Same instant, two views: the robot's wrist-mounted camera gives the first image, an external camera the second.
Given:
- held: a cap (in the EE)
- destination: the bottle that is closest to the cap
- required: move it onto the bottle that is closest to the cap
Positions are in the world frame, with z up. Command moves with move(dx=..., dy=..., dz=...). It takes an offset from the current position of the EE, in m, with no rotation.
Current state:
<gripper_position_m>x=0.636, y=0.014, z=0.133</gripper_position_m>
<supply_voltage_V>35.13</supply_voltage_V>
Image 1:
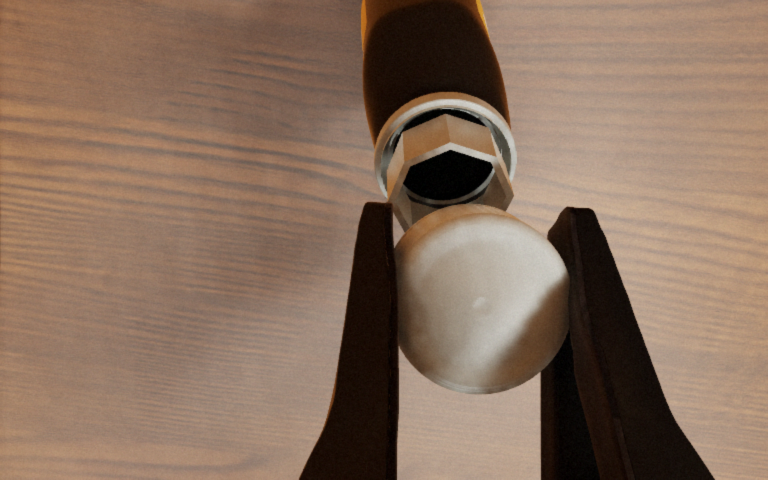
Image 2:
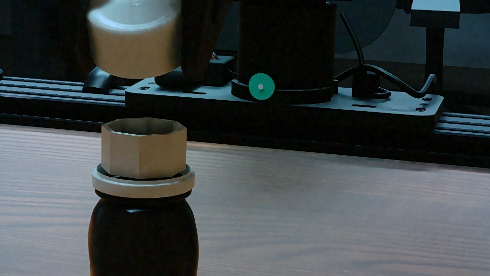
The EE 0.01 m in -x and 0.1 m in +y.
move(dx=-0.010, dy=0.100, dz=0.000)
